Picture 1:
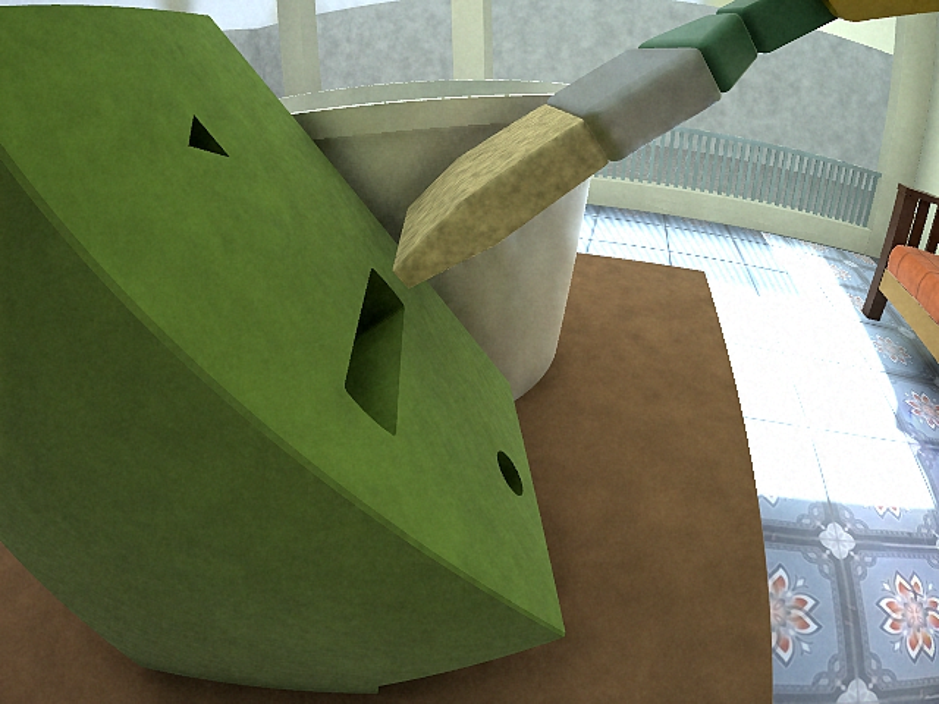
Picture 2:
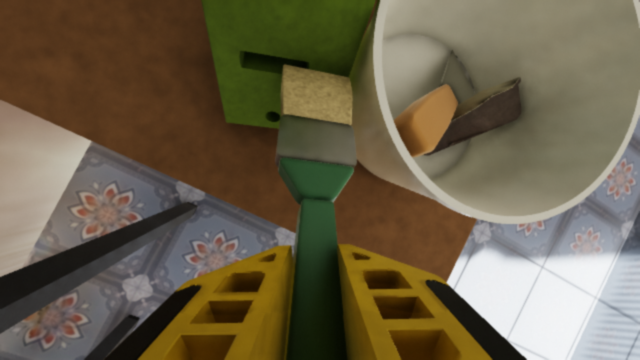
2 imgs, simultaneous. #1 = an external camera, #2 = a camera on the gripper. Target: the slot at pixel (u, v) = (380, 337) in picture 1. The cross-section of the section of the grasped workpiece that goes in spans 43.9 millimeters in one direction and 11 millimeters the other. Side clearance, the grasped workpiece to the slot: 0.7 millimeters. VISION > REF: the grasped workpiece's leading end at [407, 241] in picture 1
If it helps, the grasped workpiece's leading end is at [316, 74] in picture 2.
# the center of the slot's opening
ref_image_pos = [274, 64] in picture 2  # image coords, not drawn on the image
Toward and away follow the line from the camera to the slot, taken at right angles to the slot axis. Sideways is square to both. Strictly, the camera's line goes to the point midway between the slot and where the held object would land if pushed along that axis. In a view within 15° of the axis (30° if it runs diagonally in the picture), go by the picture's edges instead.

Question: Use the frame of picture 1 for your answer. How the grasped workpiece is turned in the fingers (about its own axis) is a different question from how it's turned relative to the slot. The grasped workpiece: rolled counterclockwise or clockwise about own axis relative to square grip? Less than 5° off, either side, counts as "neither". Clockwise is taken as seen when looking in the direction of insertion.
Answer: clockwise
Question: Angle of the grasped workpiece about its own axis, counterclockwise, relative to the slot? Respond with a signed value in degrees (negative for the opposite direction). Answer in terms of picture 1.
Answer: -2
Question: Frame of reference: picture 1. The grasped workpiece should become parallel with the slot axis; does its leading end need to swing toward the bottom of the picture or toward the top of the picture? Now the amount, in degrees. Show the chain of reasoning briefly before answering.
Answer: Leading end at [407, 241]
50 mm back along its center line: [588, 118]
If it were straight, that would be at [592, 125]
The difference has a component of 7.2 px toward the top of the picture
At about 4.48 px/mm, that's 7.2 / 4.48 = 1.6 mm
Its back end leans asin(1.6 / 50) = 2° that way, so its leading end points toward the bottom of the picture
Final answer: up, 2°
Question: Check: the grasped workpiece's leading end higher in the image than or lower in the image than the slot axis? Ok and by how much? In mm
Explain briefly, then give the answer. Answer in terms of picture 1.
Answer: Leading end at [407, 241], slot at [380, 337]
Gap along the axis ≈ 8.8 mm
Pushed straight in, it lands at [378, 262]
Its miss has a component of 62.8 px toward the top of the picture
Scale that way ≈ 4.64 px/mm
Offset = 62.8 / 4.64 = 13.5 mm
Final answer: higher, 13.5 mm
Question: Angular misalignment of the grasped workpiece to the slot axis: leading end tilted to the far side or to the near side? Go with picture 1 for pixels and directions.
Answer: far side
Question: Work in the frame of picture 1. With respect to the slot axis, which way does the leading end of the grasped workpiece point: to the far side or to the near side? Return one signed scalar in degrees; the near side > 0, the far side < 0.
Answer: -2
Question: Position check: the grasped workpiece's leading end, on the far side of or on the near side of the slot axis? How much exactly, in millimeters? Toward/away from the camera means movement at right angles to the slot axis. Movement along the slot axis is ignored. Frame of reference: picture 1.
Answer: far side, 24.3 mm
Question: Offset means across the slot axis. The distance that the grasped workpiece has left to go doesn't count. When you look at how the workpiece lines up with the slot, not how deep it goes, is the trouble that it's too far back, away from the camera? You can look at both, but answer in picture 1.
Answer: Yes
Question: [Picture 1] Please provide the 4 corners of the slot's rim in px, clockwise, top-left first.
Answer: [371, 265], [404, 304], [395, 440], [343, 391]
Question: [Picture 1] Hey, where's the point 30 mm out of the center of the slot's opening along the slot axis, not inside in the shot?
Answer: [514, 252]
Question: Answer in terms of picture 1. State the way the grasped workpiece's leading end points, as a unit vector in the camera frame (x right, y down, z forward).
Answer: [-0.81, 0.51, 0.30]
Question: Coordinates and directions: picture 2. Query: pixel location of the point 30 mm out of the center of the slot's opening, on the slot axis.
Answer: [271, 96]
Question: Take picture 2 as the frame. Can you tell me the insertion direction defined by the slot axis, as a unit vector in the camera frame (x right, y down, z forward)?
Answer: [-0.01, -0.87, 0.49]
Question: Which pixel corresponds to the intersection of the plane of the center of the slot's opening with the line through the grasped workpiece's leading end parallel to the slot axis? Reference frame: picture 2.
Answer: [316, 65]
